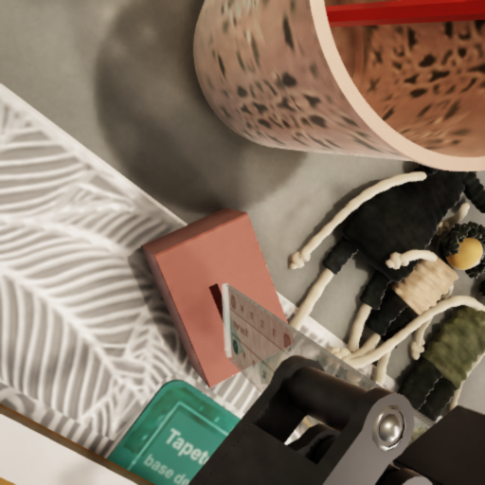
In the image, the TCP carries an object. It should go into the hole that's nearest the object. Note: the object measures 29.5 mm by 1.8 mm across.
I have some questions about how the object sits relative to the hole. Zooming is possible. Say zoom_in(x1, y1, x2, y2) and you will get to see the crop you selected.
zoom_in(180, 240, 320, 380)
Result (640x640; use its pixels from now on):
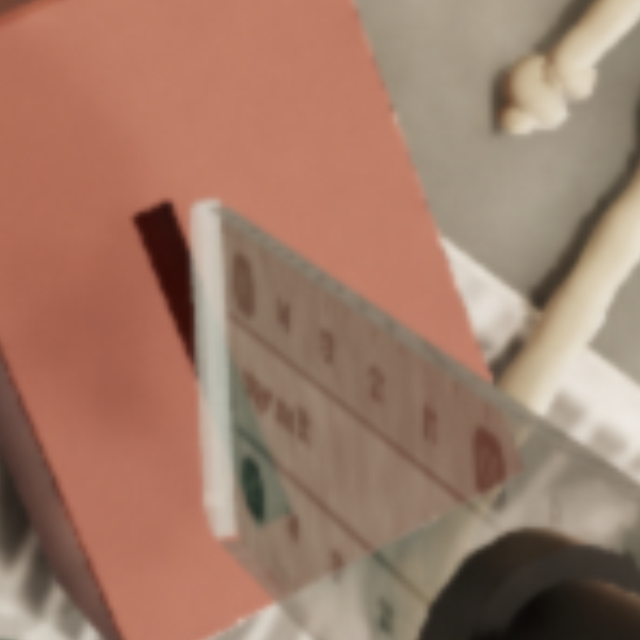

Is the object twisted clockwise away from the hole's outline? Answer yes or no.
Yes

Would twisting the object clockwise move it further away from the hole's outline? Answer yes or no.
Yes

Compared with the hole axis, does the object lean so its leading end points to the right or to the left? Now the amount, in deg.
right, 1°

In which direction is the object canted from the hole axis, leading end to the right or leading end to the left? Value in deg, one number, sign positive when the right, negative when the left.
1

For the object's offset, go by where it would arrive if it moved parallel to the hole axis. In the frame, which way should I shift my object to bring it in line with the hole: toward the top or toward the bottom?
bottom

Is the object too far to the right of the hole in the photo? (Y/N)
N

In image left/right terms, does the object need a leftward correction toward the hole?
No

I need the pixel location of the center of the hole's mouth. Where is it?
(214, 366)

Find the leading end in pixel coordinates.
(207, 361)

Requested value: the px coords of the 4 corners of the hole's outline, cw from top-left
(131, 216), (169, 198), (293, 511), (257, 530)

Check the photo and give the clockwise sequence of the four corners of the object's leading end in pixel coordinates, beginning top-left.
(188, 201), (209, 198), (224, 519), (205, 522)

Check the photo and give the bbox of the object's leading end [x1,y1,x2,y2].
[188, 198, 224, 522]

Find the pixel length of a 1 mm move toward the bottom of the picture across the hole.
11.1

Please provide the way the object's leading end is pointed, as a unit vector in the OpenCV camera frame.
[-0.33, -0.14, 0.93]

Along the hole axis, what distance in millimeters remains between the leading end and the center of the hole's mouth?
2.7 mm

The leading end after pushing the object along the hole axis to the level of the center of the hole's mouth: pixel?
(196, 353)

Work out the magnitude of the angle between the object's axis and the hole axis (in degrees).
1°
